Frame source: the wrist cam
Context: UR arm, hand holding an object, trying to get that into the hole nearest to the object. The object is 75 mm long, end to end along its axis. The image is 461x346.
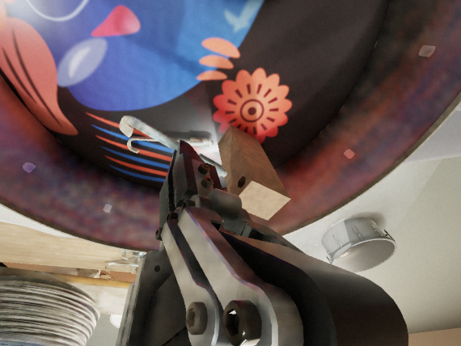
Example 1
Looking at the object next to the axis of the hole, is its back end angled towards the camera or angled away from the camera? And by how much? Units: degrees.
8 degrees away
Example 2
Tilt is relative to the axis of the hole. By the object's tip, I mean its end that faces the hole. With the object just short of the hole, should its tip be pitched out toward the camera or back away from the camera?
Back away from the camera
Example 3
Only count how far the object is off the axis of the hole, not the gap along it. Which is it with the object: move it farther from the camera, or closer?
Move it closer to the camera, 6.2 mm.
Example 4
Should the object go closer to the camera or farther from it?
Closer
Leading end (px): [226, 174]
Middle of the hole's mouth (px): [241, 182]
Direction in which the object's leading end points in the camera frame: [0.85, 0.47, 0.22]
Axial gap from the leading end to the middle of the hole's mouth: 10.2 mm
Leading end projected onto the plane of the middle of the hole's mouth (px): [237, 179]
